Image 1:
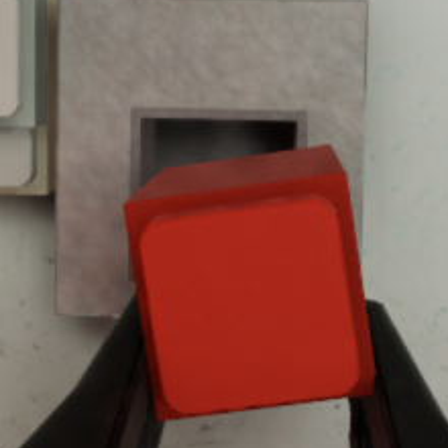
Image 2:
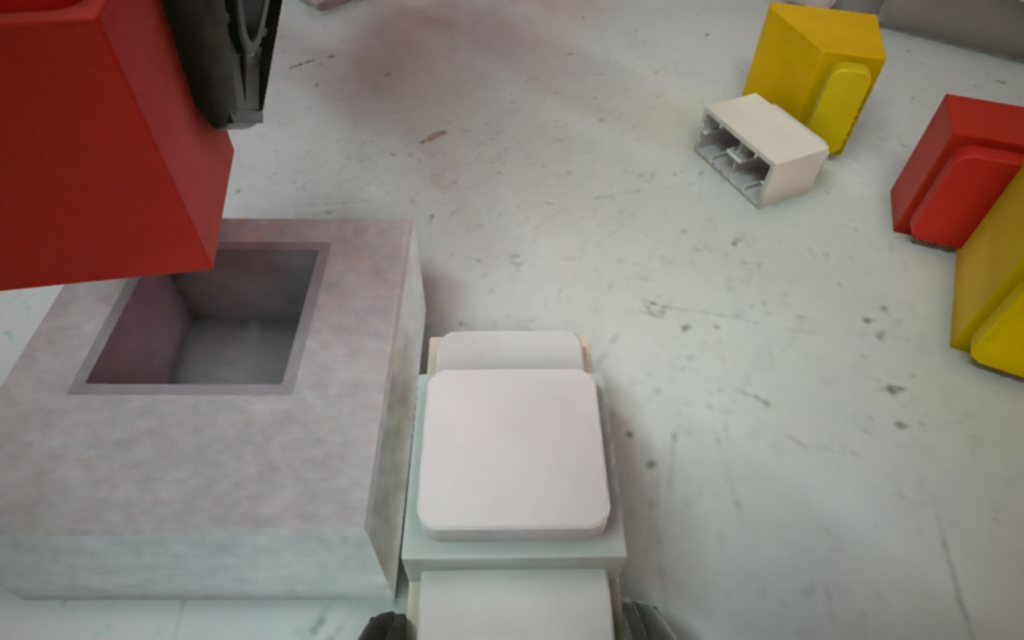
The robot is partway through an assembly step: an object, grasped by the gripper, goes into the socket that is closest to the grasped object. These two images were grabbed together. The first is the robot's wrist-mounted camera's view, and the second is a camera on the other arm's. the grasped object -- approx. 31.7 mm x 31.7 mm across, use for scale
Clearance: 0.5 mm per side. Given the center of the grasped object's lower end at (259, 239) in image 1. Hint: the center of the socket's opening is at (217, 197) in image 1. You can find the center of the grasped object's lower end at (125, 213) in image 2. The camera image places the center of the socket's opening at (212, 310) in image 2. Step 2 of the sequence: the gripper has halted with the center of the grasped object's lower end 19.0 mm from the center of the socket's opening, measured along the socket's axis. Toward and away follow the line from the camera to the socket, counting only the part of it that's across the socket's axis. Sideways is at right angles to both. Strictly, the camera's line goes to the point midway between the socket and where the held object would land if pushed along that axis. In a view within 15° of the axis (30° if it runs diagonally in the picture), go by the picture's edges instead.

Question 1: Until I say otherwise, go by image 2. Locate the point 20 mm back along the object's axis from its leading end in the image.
(64, 103)
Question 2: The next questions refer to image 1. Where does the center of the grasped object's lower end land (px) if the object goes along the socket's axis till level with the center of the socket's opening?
(261, 220)
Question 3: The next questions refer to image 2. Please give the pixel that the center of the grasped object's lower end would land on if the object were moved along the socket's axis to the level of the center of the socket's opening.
(170, 291)
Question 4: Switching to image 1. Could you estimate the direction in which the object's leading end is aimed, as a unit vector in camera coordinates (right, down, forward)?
[0.05, -0.05, 1.00]
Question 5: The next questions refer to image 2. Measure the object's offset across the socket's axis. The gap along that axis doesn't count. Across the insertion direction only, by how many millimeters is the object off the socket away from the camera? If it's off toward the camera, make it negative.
+9.2 mm
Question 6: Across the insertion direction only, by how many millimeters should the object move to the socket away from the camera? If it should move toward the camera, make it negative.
-9.2 mm
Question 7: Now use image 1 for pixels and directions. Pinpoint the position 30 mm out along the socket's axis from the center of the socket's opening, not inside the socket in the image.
(204, 225)
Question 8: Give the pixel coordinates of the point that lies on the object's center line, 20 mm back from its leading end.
(255, 266)
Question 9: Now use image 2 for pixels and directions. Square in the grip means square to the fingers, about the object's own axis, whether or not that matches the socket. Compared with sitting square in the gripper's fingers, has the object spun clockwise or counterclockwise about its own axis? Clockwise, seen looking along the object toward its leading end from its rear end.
counterclockwise
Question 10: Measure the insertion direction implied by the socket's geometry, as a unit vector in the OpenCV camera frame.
[-0.01, 0.65, 0.76]
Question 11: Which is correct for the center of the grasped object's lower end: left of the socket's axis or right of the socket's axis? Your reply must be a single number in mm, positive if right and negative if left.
-4.8
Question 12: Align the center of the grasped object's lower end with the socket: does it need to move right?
yes
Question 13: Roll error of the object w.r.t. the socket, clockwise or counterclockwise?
counterclockwise
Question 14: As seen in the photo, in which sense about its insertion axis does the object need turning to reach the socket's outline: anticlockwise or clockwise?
clockwise
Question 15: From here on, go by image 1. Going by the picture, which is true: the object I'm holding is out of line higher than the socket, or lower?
lower
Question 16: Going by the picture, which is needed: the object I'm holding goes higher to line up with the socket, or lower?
higher
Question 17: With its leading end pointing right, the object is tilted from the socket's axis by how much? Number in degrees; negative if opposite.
0.7
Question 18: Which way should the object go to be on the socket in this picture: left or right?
left
